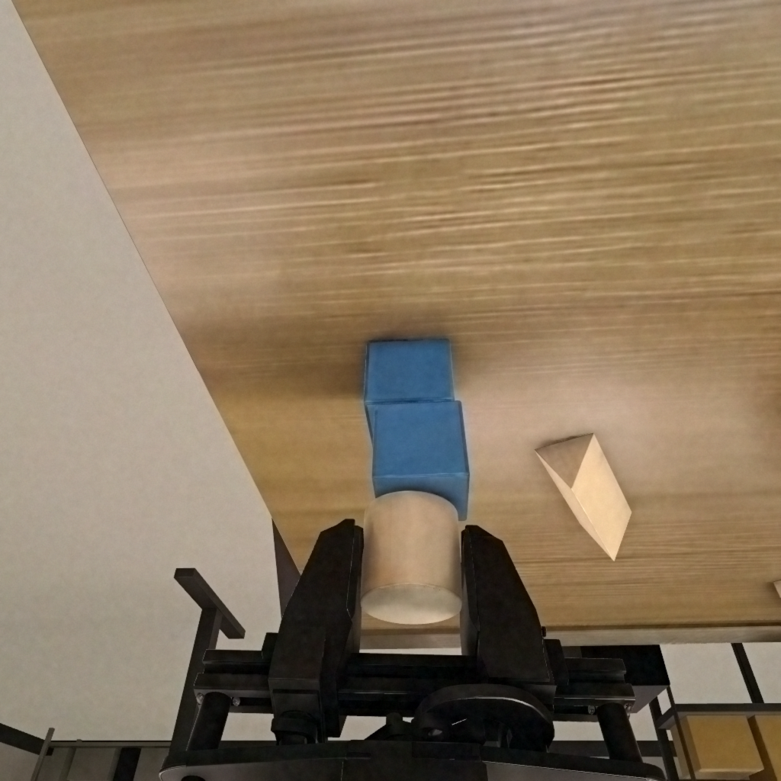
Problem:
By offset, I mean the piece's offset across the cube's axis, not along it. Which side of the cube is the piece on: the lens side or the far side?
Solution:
the far side
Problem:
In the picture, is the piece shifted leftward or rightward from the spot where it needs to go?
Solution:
It's shifted leftward.
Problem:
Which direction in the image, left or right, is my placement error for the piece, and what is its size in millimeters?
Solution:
Left, 3 mm
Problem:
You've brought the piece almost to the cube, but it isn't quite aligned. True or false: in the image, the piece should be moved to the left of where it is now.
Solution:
False
